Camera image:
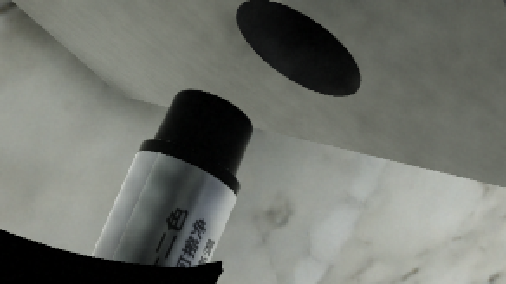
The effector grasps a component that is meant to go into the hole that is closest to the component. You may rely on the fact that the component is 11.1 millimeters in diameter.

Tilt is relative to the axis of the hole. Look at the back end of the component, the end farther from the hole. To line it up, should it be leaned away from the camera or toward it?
Away
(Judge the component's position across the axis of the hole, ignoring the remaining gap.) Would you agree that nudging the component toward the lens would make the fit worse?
No
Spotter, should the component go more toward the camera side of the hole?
Yes
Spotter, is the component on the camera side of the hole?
No
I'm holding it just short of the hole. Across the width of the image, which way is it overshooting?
To the left.
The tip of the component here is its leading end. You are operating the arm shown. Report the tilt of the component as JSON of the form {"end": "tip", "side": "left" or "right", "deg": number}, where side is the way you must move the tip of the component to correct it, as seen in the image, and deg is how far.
{"end": "tip", "side": "right", "deg": 7.9}
